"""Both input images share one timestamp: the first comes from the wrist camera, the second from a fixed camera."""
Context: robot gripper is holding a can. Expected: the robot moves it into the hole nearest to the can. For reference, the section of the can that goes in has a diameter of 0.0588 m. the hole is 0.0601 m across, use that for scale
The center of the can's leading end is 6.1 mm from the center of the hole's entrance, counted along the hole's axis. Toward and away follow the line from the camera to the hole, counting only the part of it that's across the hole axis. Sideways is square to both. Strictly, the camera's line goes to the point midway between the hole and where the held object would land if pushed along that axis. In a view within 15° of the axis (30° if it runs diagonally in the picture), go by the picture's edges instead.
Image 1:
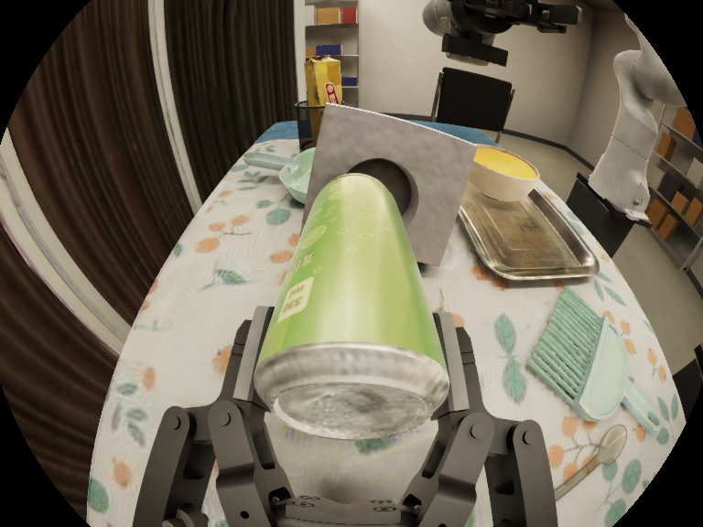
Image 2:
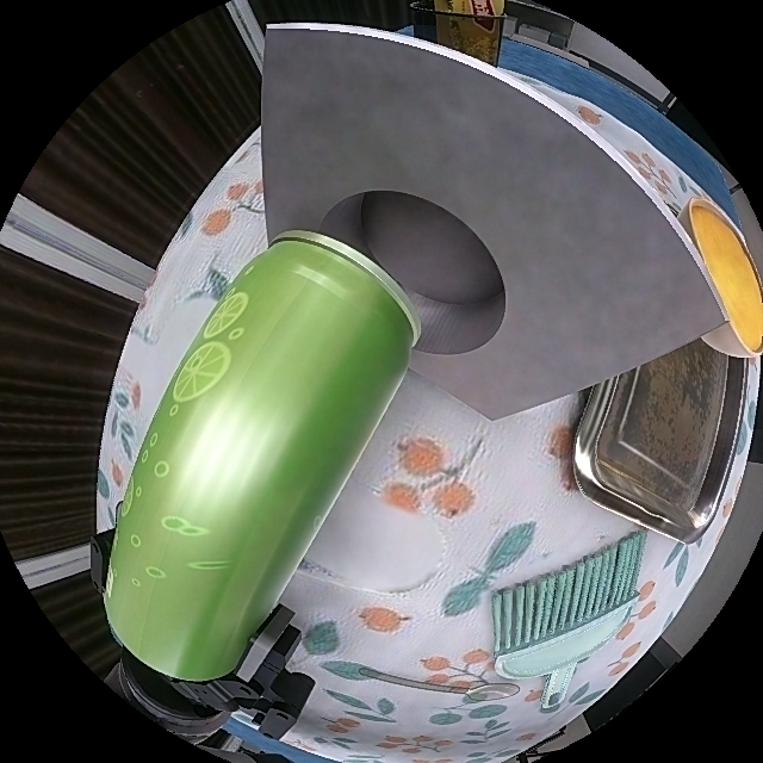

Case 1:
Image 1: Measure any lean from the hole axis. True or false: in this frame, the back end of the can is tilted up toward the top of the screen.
False
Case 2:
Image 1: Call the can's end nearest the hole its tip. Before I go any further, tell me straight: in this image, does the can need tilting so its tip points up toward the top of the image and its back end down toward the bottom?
No
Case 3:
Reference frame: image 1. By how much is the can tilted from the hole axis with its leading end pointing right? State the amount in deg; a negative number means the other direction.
1
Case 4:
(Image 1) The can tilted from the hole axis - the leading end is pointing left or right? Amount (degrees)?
right, 1°
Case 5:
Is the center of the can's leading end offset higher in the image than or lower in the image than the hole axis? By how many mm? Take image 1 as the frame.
lower, 7.5 mm
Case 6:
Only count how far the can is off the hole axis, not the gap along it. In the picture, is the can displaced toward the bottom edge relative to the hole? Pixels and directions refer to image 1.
Yes
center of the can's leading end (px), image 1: (355, 210)
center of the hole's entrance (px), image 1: (378, 199)
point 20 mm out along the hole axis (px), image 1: (381, 204)
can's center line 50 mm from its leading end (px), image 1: (353, 246)
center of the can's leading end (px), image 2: (341, 295)
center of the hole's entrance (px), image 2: (402, 286)
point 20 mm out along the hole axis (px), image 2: (367, 336)
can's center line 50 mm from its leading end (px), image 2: (254, 434)
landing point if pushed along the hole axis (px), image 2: (351, 283)
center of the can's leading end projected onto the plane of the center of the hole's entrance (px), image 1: (355, 208)
